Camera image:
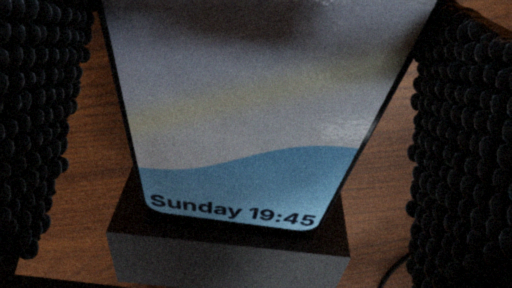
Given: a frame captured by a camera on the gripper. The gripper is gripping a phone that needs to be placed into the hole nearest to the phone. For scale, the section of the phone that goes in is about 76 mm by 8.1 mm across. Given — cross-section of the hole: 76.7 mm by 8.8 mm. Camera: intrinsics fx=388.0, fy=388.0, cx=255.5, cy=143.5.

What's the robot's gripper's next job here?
Swing the phone's back end 10 degrees to the far side, pivoting on its leading end. Shift the phone 1 mm left and 2 mm to the far side. Then guide it straight in.
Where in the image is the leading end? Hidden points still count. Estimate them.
(232, 215)
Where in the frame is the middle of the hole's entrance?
(229, 224)
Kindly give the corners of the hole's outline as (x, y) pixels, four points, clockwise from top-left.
(148, 207), (312, 225), (313, 241), (143, 223)
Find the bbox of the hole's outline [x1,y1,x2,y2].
[143, 207, 313, 241]
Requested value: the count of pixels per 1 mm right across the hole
2.2
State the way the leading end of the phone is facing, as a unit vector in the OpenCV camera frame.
[-0.11, 0.61, 0.78]
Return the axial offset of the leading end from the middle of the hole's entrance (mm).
10
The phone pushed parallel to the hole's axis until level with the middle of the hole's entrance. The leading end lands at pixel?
(230, 228)
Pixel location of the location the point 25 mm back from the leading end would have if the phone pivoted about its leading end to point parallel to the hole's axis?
(236, 176)
